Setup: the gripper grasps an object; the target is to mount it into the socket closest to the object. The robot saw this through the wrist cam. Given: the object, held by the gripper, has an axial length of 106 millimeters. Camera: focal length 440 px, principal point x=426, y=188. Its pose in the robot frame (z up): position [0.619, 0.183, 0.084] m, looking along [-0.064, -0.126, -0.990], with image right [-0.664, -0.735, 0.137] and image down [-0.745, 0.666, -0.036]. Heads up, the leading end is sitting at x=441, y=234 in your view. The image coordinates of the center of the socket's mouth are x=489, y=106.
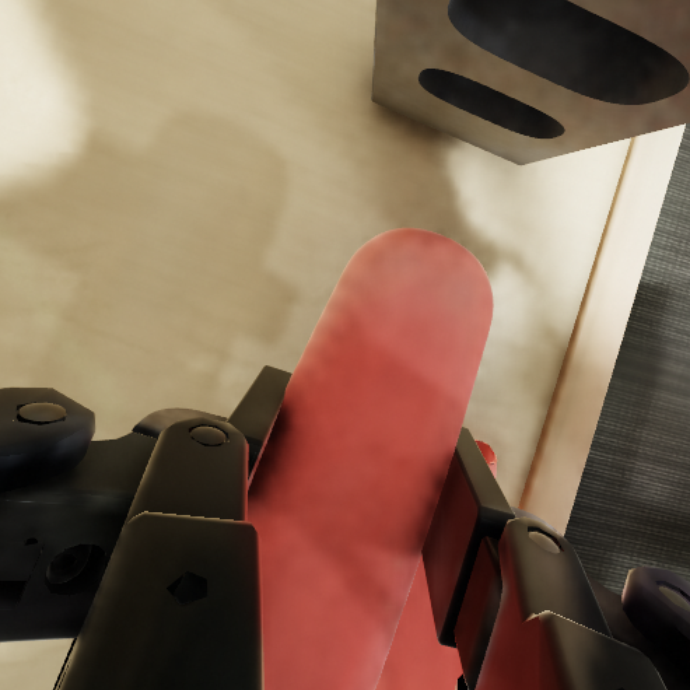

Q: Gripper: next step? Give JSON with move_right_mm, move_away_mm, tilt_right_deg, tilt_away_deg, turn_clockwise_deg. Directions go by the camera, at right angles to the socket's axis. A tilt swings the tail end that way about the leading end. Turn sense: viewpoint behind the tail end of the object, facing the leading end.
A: {"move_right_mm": -0.6, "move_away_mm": 10.3, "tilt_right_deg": 0, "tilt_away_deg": 0, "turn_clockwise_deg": 0}
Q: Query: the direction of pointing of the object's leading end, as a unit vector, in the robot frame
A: [0.44, -0.90, 0.00]
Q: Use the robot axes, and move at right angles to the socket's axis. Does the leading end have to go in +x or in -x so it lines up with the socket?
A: -x
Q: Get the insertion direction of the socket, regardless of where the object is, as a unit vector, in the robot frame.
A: [0.43, -0.90, 0.00]
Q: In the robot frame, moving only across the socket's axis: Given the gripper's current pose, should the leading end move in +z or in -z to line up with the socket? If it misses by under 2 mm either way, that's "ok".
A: -z
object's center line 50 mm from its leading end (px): x=357, y=450
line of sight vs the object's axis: 90°
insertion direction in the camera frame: [0.37, -0.92, 0.09]
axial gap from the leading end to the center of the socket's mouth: 35.0 mm
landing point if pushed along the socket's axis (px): x=496, y=94
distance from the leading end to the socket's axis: 10.3 mm
